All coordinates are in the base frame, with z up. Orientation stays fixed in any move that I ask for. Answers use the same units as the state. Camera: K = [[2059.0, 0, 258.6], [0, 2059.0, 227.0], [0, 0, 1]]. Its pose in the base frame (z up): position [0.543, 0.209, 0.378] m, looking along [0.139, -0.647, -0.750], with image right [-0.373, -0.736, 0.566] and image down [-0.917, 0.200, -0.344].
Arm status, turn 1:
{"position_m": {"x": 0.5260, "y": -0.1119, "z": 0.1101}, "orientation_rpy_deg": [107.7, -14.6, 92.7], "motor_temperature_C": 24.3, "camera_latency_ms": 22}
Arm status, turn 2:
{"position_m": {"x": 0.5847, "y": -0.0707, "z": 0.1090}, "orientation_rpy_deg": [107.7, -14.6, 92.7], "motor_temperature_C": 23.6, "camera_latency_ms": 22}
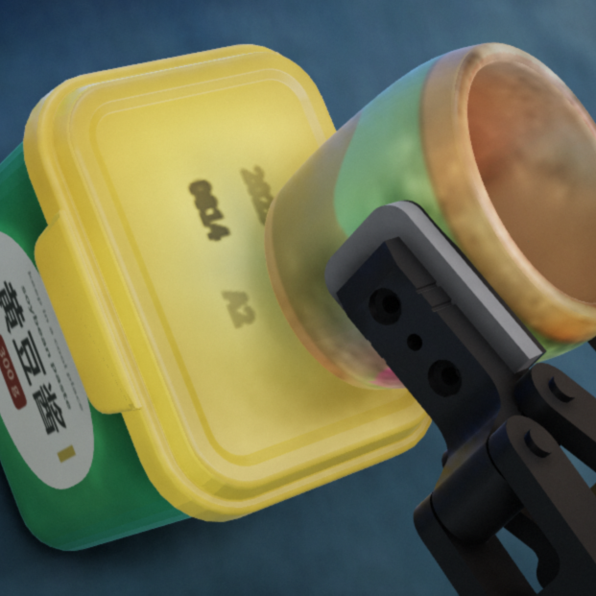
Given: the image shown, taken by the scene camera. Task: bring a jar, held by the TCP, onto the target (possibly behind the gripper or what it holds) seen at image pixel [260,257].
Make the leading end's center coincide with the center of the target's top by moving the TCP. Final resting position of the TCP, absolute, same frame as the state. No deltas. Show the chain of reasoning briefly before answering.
Now at {"x": 0.5847, "y": -0.0707, "z": 0.1090}
Move by {"x": 0.0104, "y": 0.0117, "z": -0.0050}
x: 0.5847 + 0.0104 = 0.5951
y: -0.0707 + 0.0117 = -0.0590
z: 0.1090 - 0.0050 = 0.1040
=> {"x": 0.5951, "y": -0.0590, "z": 0.1040}
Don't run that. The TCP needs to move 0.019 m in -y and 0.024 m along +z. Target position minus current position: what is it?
{"x": 0.0000, "y": -0.0190, "z": 0.0240}
